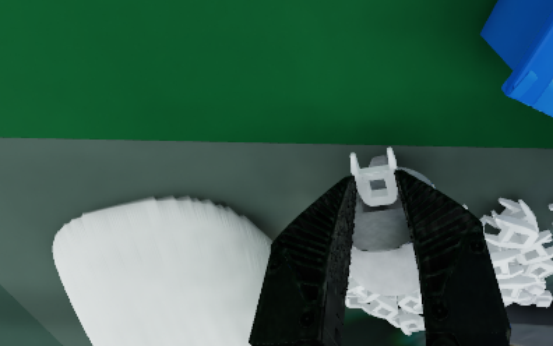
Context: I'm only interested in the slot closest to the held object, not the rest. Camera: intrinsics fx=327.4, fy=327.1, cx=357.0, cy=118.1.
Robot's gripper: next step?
Tilt the held object's back end 2° left and 9° to the near side, pivoting on its leading end. Shift the held object 1.6 mm to the far side. Then push it straight in.
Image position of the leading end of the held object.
(381, 201)
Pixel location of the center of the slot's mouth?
(381, 202)
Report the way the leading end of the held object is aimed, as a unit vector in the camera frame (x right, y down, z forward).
[0.21, 0.91, 0.36]
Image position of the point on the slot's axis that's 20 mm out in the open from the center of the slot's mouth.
(374, 175)
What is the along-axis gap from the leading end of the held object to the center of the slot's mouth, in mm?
2.3
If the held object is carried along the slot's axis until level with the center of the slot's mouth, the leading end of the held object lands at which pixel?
(382, 204)
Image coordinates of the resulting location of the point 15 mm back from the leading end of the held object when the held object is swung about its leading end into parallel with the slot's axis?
(375, 181)
